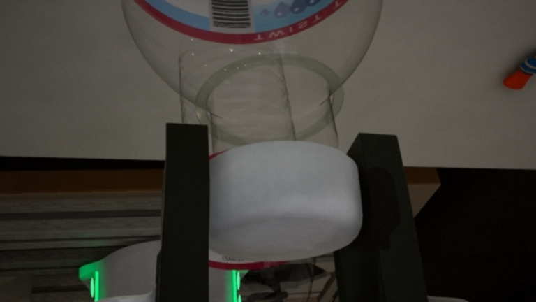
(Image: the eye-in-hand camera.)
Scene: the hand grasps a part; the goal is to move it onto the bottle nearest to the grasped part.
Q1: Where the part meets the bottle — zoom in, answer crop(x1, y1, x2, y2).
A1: crop(160, 70, 390, 300)
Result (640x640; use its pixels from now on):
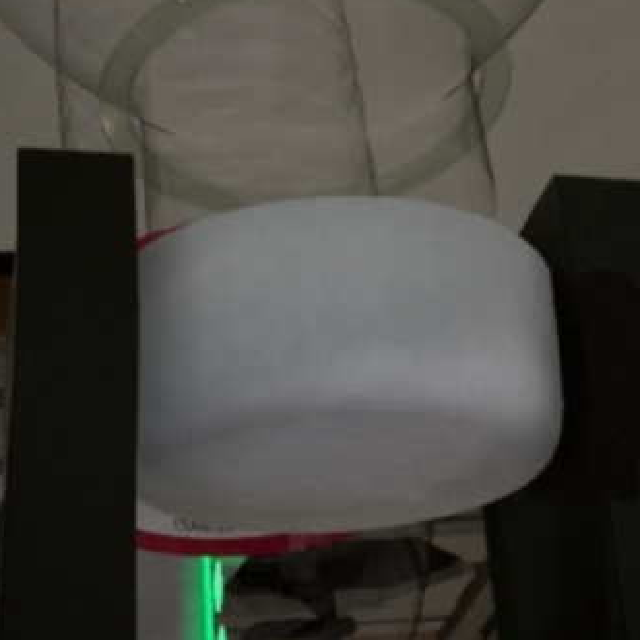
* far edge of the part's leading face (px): (337, 380)
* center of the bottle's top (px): (323, 230)
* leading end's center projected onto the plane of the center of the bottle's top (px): (319, 248)
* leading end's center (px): (325, 299)
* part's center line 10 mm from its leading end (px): (335, 449)
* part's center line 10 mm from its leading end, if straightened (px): (344, 442)
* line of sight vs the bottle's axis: 58°

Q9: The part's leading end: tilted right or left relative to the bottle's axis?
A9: right

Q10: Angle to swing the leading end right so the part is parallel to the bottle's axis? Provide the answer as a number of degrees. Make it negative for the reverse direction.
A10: -3
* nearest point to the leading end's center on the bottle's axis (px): (329, 281)
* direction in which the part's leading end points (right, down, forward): [-0.05, -0.89, 0.46]

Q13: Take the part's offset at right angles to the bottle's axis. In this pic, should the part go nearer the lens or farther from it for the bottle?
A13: Nearer

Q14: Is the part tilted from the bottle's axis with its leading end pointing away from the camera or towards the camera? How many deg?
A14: 5° towards

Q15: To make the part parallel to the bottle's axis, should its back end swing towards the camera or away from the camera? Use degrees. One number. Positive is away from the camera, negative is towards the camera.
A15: -5
